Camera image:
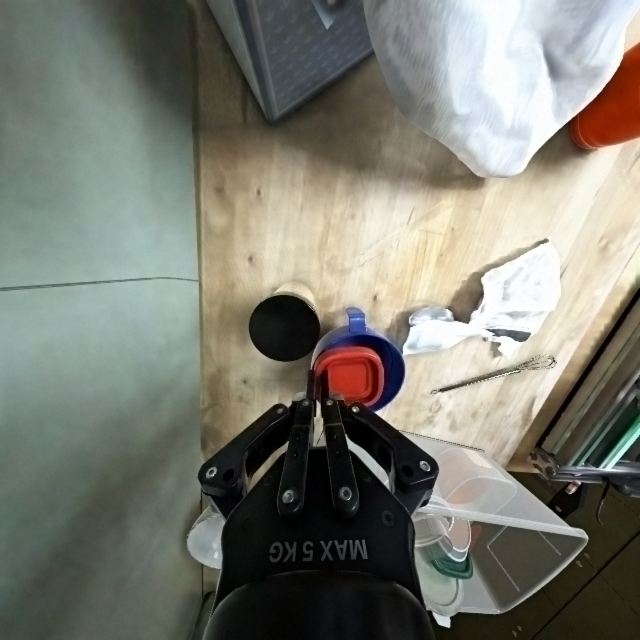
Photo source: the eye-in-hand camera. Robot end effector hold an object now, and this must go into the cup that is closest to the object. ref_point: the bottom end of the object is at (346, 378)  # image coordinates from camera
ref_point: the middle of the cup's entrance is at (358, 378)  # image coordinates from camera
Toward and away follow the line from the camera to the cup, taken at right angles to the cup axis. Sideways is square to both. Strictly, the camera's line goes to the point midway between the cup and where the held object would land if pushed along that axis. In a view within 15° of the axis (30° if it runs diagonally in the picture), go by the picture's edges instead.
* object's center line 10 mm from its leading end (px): (348, 384)
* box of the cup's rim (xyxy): [312, 335, 403, 415]
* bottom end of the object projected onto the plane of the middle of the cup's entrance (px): (343, 370)

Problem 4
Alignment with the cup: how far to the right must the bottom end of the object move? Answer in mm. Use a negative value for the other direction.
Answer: +12

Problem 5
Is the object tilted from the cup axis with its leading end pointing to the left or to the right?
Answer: right

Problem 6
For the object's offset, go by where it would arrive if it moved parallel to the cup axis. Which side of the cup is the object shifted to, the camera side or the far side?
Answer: The camera side, 16 mm.
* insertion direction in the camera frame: [-0.06, -0.30, 0.95]
